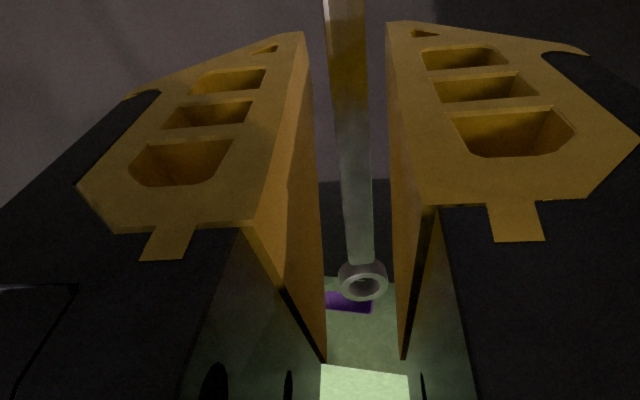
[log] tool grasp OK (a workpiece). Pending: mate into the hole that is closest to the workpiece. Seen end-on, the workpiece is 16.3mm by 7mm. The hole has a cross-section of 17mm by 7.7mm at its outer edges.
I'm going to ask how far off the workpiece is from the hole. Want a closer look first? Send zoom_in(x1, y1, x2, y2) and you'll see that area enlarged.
zoom_in(250, 150, 470, 370)
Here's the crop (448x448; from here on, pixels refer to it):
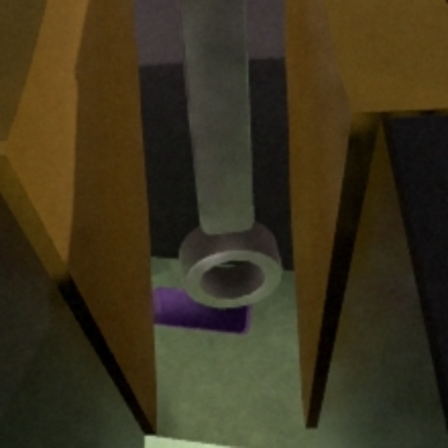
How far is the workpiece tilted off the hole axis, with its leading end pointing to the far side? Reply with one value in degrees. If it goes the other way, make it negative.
1
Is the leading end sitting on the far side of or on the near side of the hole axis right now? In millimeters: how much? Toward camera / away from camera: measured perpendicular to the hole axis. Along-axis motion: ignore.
3.5 mm to the near side
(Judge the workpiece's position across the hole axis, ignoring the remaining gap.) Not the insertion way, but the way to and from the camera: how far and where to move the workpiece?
3.5 mm farther from the camera
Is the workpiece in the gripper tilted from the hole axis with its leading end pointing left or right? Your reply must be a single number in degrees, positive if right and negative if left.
2
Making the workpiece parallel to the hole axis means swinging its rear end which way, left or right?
Right
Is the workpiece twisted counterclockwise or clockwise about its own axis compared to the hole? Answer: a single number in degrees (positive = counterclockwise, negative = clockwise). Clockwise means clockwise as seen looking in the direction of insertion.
14
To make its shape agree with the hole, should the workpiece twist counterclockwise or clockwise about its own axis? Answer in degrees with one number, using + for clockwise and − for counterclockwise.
14
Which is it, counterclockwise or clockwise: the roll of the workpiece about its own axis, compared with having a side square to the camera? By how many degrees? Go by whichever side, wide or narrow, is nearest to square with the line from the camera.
5° counterclockwise
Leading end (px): [231, 292]
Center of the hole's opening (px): [199, 310]
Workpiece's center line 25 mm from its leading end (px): [225, 197]
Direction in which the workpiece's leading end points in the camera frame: [0.11, 0.72, 0.68]
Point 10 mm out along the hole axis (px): [197, 277]
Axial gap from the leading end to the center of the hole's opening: 10.2 mm
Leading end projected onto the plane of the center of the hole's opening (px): [232, 326]
